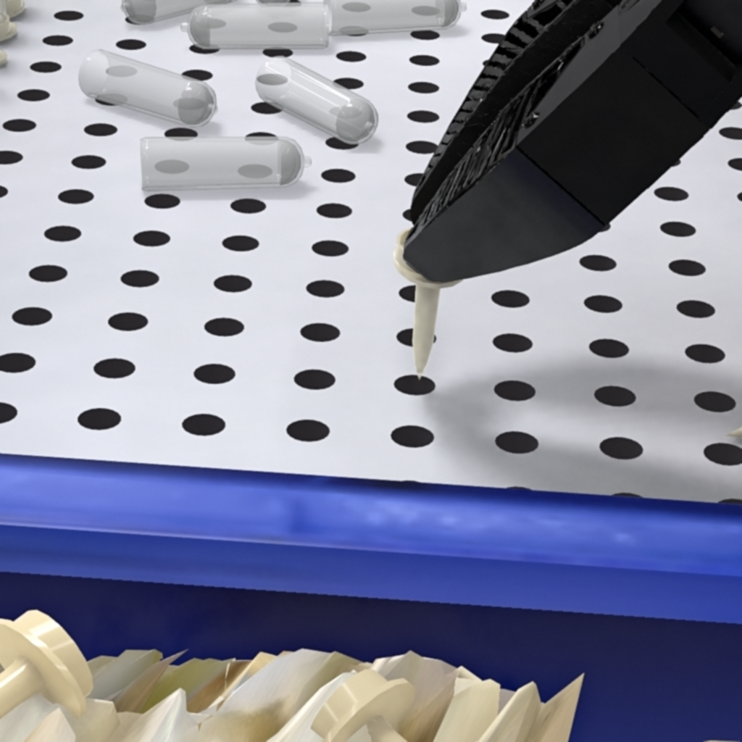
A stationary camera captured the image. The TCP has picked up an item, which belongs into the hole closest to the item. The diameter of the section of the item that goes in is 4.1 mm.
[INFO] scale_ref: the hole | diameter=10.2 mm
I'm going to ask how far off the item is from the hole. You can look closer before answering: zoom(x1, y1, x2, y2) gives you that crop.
zoom(330, 280, 520, 470)
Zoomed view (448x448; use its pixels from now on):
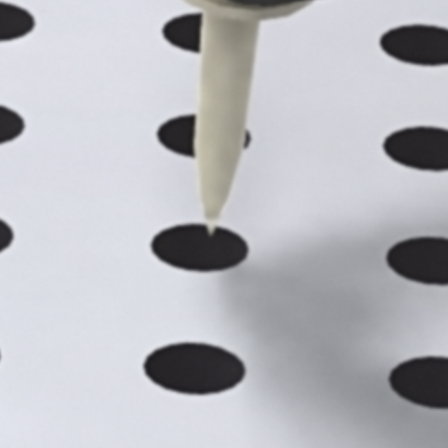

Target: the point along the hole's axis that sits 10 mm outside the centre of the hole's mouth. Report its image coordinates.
[204, 163]

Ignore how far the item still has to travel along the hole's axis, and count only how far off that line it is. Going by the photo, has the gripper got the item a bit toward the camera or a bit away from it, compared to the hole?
A bit toward the camera, 3 mm.

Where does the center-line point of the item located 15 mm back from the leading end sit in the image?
[222, 111]

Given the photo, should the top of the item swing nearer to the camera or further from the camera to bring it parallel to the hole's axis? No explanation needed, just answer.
Further

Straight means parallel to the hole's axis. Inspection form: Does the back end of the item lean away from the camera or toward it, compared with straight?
The back end leans 2.8° toward the camera.

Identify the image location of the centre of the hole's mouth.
[199, 247]

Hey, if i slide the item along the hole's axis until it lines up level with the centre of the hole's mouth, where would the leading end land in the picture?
[208, 260]

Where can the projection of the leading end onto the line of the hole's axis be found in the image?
[201, 224]

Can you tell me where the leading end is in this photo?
[210, 236]

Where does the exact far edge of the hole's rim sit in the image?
[201, 223]

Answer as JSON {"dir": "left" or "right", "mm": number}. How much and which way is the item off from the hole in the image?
{"dir": "right", "mm": 1}

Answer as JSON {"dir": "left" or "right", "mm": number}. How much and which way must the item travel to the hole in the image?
{"dir": "left", "mm": 1}

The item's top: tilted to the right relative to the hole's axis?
Yes

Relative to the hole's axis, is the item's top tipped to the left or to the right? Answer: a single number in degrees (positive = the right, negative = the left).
1.6

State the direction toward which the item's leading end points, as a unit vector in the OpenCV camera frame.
[-0.07, 0.85, 0.53]
